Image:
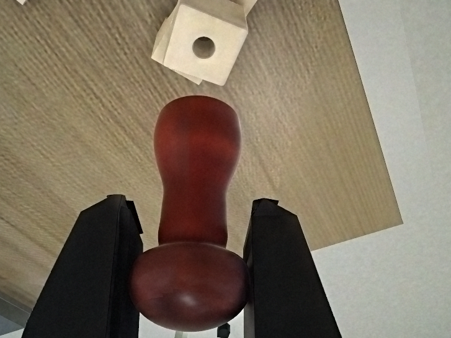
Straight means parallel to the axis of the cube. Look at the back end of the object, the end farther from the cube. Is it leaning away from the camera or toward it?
Away
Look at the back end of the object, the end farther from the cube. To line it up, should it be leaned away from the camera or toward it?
Toward it
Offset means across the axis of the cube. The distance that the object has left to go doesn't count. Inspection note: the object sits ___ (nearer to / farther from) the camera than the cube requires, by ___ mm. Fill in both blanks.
Nearer to, 7.9 mm
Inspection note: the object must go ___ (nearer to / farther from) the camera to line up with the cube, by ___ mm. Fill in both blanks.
Farther from, 7.9 mm
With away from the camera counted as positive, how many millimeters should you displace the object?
7.9 mm
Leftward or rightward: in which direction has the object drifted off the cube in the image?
Leftward
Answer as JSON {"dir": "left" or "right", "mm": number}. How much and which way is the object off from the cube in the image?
{"dir": "left", "mm": 0.7}
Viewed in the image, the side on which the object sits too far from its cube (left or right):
Left
